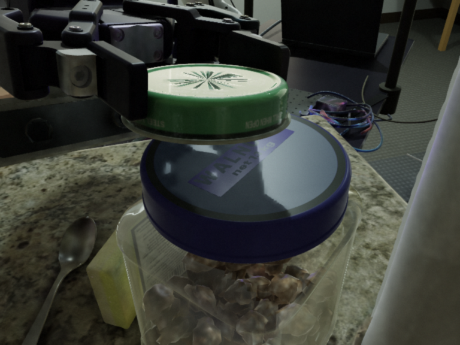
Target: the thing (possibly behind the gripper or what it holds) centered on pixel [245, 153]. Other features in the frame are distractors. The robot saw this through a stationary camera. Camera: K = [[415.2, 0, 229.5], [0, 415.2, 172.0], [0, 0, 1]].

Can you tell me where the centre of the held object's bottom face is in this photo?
[207, 115]
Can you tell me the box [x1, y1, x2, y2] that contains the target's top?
[141, 106, 350, 225]
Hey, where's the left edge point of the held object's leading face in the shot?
[123, 113]
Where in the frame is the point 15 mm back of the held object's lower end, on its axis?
[207, 81]
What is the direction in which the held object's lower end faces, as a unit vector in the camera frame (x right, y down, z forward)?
[-0.03, 0.91, 0.42]
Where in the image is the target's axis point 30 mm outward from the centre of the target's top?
[245, 104]
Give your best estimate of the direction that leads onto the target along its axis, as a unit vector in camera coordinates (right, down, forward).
[0.01, 0.81, 0.59]
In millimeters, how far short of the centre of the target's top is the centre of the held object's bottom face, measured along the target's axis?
37.1 mm
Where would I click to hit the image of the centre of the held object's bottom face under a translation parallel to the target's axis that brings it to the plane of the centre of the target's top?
[209, 181]
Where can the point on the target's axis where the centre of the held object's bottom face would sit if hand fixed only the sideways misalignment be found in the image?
[246, 91]
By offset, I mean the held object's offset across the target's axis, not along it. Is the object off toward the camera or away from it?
toward
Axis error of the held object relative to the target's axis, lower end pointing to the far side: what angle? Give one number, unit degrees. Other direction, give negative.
-11
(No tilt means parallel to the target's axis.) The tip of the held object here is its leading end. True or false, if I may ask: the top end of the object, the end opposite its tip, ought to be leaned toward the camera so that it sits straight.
True
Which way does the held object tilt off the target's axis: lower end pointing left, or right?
Left
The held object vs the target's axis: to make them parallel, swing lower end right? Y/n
Yes
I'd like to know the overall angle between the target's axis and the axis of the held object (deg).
11°
